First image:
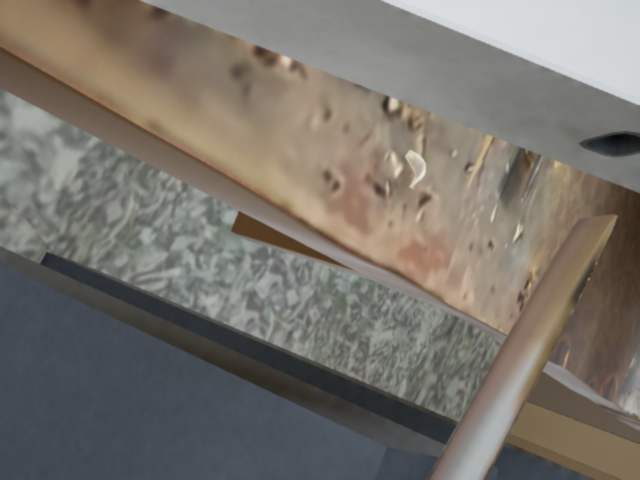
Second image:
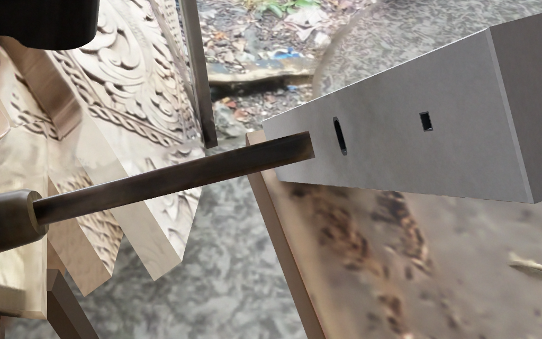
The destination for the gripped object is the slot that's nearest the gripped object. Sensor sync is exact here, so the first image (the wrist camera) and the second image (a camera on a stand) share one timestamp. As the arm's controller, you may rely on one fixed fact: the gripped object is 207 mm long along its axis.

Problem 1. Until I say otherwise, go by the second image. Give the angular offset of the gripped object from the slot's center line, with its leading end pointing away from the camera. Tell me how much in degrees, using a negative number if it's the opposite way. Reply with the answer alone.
-12
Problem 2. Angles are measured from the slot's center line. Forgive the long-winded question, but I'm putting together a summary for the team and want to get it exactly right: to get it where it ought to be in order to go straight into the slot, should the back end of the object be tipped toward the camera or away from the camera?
Toward
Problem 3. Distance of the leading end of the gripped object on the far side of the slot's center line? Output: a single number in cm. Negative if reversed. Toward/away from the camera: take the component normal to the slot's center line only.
0.00
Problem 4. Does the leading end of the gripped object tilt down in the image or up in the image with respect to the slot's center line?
Down
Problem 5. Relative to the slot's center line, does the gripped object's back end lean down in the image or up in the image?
Up
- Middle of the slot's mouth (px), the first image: (619, 144)
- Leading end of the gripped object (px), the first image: (597, 217)
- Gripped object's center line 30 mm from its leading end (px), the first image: (482, 429)
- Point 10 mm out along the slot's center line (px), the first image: (595, 219)
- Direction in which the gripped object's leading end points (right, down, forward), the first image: [0.51, -0.85, 0.12]
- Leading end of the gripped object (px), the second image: (312, 144)
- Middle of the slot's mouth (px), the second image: (340, 136)
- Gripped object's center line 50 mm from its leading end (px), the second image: (159, 182)
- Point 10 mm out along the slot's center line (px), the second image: (311, 144)
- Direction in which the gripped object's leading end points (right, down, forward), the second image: [0.97, -0.24, -0.01]
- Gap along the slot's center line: 0.98 cm
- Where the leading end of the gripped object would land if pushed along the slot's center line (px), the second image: (340, 135)
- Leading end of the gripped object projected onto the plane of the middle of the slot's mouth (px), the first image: (620, 144)
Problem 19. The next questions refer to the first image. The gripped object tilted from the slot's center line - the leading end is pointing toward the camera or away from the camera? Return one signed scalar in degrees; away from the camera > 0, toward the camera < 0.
7
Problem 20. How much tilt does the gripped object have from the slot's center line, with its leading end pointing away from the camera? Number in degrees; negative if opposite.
7
